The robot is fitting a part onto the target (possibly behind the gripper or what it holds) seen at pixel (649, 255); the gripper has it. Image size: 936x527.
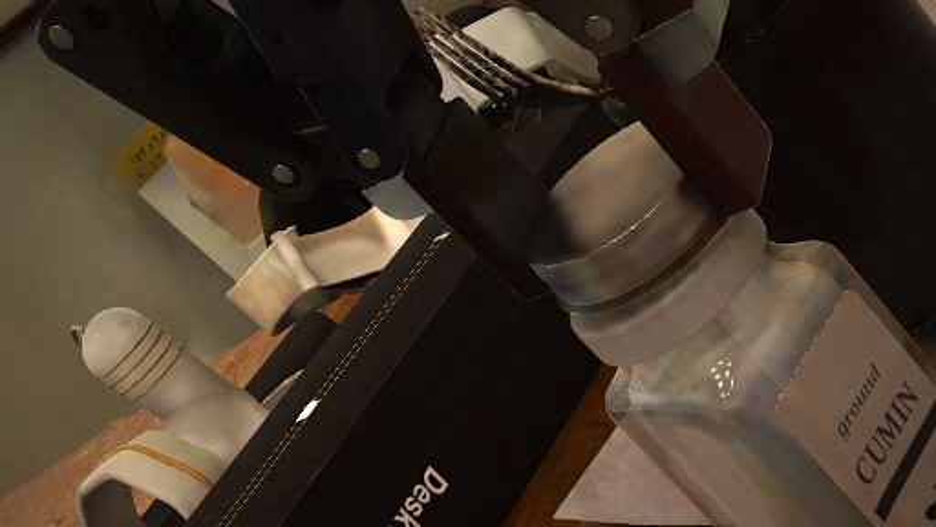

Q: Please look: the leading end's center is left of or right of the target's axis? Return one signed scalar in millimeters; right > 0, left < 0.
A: 2.8
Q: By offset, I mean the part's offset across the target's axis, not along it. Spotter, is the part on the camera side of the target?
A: No
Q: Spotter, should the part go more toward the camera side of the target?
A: Yes
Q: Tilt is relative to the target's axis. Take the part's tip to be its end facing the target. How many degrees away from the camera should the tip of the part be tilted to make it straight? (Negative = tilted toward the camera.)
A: -4°
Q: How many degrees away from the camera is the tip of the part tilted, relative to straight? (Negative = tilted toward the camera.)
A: 4°
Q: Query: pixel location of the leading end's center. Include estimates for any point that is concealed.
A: (648, 232)
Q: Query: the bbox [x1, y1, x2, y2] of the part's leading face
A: [557, 151, 747, 317]
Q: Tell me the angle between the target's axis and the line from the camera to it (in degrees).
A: 68
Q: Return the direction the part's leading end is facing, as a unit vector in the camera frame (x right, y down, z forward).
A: [0.63, 0.69, 0.36]
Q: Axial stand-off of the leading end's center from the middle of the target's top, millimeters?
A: 2.4 mm
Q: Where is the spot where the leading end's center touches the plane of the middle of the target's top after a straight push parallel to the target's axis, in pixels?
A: (656, 241)
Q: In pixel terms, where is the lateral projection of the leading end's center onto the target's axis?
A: (641, 246)
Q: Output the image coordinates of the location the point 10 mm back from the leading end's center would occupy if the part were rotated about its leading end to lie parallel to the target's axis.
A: (615, 194)
